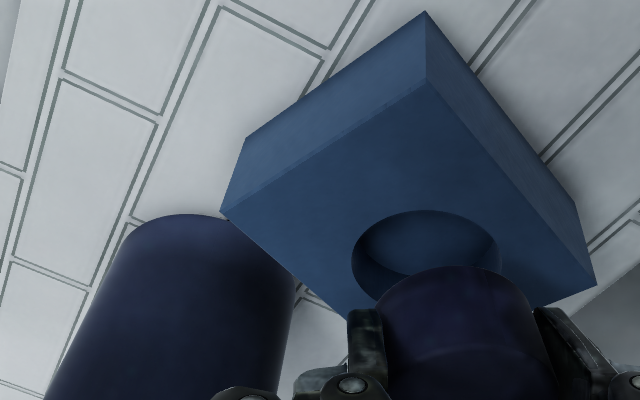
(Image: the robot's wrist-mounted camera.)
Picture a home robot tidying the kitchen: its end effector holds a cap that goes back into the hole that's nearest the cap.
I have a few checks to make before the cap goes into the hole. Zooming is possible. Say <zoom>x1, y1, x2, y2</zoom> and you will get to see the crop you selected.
<zoom>190, 30, 560, 400</zoom>
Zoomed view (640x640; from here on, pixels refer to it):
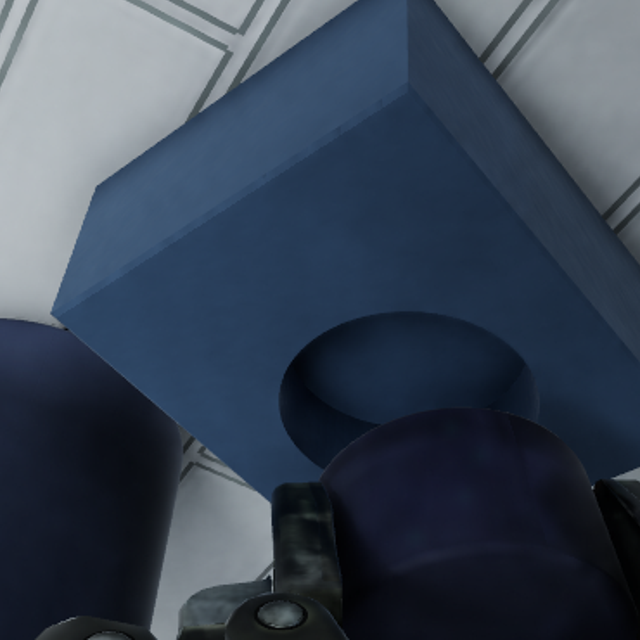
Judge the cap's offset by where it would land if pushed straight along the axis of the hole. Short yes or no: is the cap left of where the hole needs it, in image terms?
No
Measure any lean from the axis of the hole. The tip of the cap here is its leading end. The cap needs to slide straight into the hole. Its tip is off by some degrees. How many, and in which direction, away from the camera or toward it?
5.0 degrees, away from the camera.
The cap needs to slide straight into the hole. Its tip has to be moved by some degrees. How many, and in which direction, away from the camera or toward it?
5.0 degrees, toward the camera.
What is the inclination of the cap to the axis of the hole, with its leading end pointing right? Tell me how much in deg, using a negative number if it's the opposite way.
-7.0
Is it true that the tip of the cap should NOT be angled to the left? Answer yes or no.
yes
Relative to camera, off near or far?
Near
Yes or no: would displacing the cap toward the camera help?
No
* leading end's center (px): (447, 510)
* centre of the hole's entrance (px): (406, 408)
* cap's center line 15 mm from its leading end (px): (463, 587)
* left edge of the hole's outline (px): (279, 409)
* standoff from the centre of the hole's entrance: 22.5 mm
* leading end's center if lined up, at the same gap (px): (407, 514)
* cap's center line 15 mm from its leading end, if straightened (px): (450, 594)
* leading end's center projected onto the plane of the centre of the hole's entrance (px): (442, 404)
